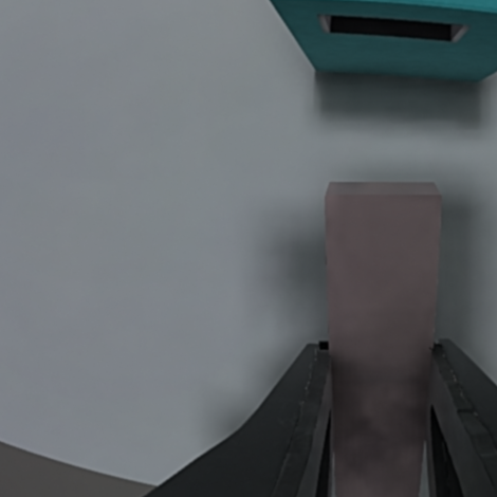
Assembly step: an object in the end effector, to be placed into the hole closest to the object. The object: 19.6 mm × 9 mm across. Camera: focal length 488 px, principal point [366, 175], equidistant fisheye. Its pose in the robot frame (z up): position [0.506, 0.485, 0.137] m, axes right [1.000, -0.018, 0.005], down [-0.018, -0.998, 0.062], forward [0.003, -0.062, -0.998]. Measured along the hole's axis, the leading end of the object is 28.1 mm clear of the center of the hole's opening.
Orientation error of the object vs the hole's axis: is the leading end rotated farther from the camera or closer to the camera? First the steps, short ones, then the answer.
If it were straight, the object would be seen about 95° from end-on
It's seen about 104° from end-on
Its tail end leans 104 - 95 = 9° farther from the camera, so its leading end points closer to the camera
Answer: Closer
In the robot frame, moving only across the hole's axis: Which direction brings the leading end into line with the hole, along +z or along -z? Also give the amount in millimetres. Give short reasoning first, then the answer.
Move right ≈ -0.1 mm, along [1.00, -0.08, 0.04]
Move farther from the camera ≈ -0.7 mm, along [0.04, 0.00, -1.00]
z: -0.1 × 0.04 + -0.7 × -1.0 = 0.7 mm
Answer: 0.7 mm +z
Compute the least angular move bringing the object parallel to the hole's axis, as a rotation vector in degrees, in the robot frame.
[-9, 1, -3]
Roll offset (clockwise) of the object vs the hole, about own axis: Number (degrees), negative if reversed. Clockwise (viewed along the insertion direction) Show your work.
Across its leading end, its midline runs from [326, 187] to [438, 188]
Matched to the hole, that would run from [326, 187] to [438, 187]
So it's rolled about 0°
Answer: 0
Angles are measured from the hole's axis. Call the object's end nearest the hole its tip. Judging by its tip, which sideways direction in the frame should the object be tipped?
Right
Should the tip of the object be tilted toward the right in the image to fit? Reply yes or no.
yes
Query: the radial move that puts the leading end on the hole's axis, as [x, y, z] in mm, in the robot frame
[-0.1, 0.0, 0.7]
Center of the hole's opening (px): [392, 28]
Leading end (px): [382, 187]
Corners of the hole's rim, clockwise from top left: [324, 15], [463, 25], [450, 41], [329, 32]
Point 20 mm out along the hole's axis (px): [385, 141]
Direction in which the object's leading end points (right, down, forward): [0.00, -0.98, -0.22]
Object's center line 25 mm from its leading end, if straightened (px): [373, 322]
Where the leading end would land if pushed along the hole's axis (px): [392, 29]
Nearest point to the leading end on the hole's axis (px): [382, 188]
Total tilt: 10°
